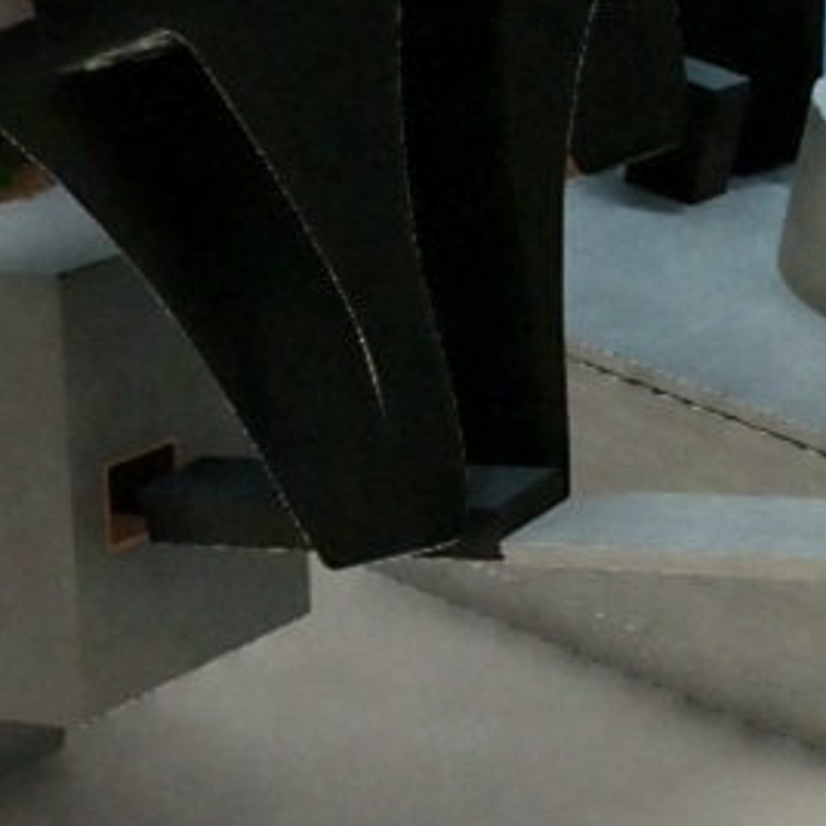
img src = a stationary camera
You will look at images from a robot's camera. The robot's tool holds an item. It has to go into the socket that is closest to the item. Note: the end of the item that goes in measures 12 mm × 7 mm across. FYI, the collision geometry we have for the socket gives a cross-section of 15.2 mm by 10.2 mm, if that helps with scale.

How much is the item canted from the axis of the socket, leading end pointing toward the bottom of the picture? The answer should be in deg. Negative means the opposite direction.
2
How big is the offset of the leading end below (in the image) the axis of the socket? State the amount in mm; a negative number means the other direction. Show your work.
Leading end at (175, 499), socket at (143, 493)
Gap along the axis ≈ 6.2 mm
Pushed straight in, it lands at (133, 495)
Its miss has a component of 2.2 px toward the bottom of the picture
Scale that way ≈ 7.94 px/mm
Offset = 2.2 / 7.94 = 0.3 mm
Answer: 0.3
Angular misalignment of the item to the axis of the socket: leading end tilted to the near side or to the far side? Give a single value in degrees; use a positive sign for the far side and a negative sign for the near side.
16
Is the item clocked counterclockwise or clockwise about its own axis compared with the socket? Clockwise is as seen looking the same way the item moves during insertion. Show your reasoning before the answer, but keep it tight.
Across its leading end, its midline runs from (167, 473) to (183, 524)
Matched to the socket, that would run from (171, 472) to (179, 526)
So it's rolled about 11° counterclockwise
Answer: Counterclockwise
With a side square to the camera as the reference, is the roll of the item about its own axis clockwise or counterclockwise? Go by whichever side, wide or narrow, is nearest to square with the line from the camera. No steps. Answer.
Counterclockwise
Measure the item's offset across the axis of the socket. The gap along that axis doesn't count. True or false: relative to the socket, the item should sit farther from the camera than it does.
True
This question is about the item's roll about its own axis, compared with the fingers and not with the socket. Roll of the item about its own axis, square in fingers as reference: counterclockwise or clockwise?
Counterclockwise
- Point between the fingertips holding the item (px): (456, 537)
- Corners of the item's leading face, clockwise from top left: (133, 492), (201, 454), (216, 505), (149, 544)
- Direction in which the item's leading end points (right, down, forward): [-0.78, -0.01, 0.63]
